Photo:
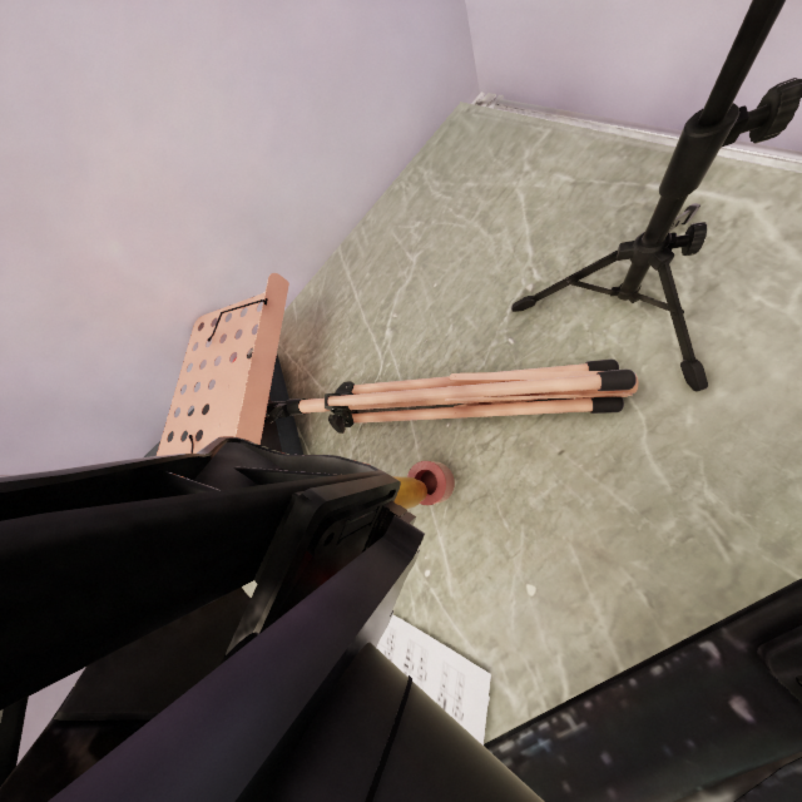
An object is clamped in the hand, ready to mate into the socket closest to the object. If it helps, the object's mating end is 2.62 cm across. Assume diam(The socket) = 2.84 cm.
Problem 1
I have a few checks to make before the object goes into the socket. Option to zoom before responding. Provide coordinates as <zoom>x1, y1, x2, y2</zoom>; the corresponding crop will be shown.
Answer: <zoom>340, 430, 470, 560</zoom>
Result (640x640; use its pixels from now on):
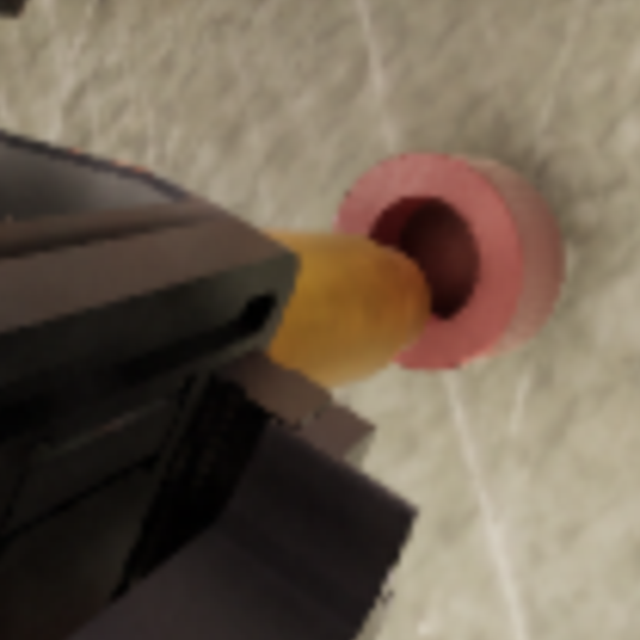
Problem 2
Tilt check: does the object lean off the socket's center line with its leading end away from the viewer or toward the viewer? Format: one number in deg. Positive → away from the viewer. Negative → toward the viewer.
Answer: 0
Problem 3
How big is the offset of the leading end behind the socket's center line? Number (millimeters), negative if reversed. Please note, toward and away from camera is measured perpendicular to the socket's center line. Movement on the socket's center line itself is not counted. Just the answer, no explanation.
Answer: 10.0
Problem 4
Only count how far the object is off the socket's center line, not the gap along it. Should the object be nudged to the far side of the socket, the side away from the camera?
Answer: No
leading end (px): [383, 300]
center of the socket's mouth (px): [421, 259]
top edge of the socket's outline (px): [413, 195]
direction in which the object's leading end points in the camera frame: [0.47, 0.25, 0.85]
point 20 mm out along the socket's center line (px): [385, 261]
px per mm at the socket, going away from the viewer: 4.0
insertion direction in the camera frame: [0.46, 0.25, 0.85]
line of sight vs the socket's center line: 22 deg
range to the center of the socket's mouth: 30.0 cm
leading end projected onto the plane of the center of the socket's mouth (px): [385, 300]
